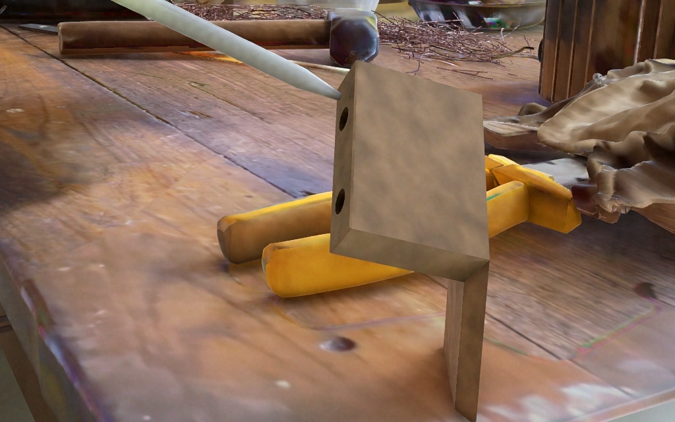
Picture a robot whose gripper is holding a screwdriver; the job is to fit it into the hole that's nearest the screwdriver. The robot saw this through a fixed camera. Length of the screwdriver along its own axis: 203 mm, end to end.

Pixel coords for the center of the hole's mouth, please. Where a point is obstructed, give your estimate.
x=343, y=118

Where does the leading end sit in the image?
x=340, y=97

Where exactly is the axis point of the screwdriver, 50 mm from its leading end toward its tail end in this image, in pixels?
x=167, y=13

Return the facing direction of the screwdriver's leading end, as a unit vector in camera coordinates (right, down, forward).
[0.85, 0.37, 0.36]

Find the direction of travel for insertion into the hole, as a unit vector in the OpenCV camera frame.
[0.93, 0.22, 0.29]

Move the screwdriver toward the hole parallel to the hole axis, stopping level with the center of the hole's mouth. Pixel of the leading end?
x=348, y=99

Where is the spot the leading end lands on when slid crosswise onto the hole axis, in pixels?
x=334, y=116

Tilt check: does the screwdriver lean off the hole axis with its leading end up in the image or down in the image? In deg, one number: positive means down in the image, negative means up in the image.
10

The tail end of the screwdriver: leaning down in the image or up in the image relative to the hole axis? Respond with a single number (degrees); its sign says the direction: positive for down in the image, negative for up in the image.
-10

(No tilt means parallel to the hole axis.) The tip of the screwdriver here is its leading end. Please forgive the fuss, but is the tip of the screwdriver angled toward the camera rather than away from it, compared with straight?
No

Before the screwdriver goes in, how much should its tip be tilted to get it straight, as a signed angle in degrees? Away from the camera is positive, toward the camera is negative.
-4°
